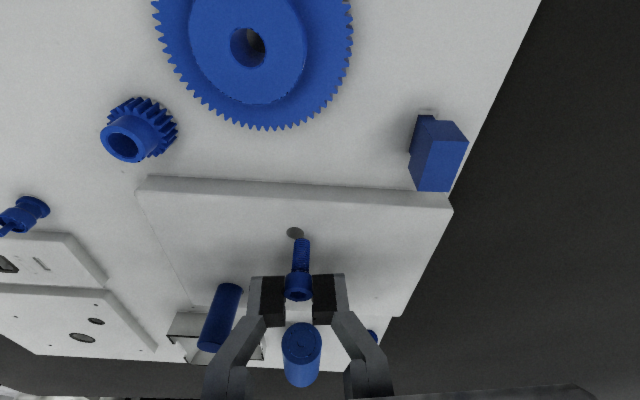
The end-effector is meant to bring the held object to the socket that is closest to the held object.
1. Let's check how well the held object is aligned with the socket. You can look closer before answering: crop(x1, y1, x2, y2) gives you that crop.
crop(250, 220, 350, 320)
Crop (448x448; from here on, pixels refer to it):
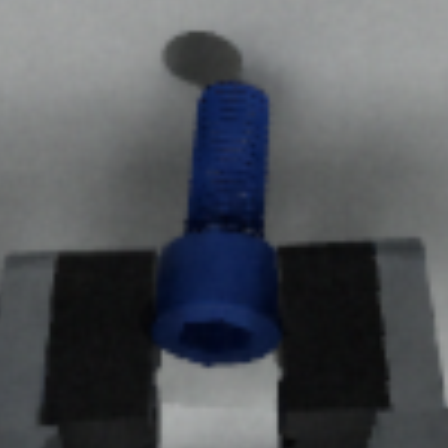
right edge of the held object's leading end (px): [270, 103]

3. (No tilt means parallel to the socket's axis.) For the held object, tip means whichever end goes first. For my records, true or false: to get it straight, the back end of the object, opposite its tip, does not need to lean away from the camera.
True

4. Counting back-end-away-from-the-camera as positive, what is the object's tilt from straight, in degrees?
4 degrees
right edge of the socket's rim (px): [240, 64]
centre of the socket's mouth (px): [201, 59]

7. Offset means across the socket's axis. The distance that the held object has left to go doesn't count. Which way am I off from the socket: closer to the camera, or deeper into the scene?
Deeper into the scene.

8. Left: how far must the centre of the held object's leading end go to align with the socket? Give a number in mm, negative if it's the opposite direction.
4.3

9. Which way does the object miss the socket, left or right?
right

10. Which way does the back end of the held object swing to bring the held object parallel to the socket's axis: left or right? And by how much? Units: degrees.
left, 2 degrees
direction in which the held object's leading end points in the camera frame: [0.01, -0.70, 0.72]
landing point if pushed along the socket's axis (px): [236, 77]
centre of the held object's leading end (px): [234, 100]
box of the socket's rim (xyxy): [162, 32, 240, 85]
